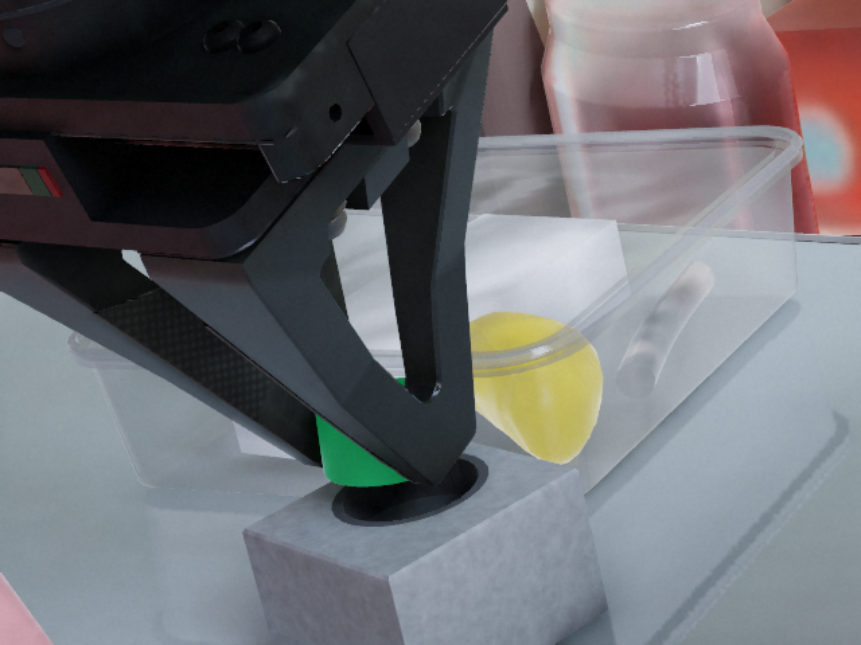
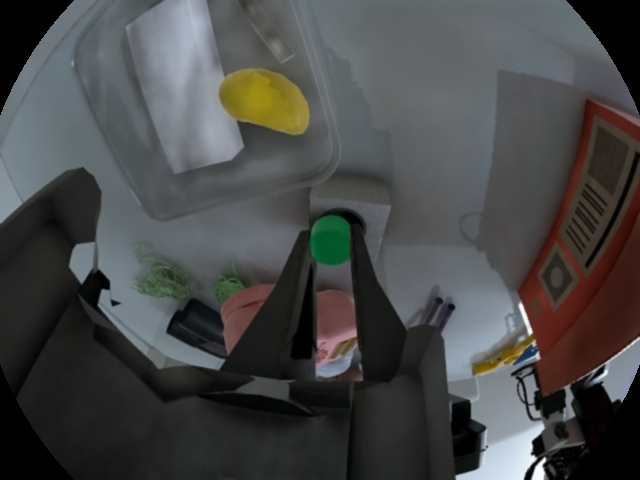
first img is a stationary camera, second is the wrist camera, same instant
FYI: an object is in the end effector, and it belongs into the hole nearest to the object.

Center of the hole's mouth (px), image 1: (410, 488)
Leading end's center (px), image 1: (387, 464)
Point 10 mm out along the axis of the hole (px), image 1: (397, 434)
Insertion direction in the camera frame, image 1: [0.21, 0.92, 0.34]
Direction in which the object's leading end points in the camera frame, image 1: [0.12, 0.96, 0.27]
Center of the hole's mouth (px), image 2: (341, 229)
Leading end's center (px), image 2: (332, 233)
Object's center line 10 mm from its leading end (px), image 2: (331, 245)
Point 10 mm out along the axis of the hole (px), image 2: (340, 242)
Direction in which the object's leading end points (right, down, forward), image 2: [0.09, -0.59, 0.81]
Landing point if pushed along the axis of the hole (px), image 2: (332, 229)
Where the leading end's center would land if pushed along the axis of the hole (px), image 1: (391, 484)
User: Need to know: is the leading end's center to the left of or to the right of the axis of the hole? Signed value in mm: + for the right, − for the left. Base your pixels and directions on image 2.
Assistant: -4.5
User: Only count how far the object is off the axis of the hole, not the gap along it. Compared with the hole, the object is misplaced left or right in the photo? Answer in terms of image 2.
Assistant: Left
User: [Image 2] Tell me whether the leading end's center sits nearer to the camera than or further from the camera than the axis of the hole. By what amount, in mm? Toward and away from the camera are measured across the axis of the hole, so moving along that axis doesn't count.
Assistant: 0.1 mm further
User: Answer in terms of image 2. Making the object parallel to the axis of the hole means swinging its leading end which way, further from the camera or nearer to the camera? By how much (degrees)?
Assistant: 7 degrees nearer
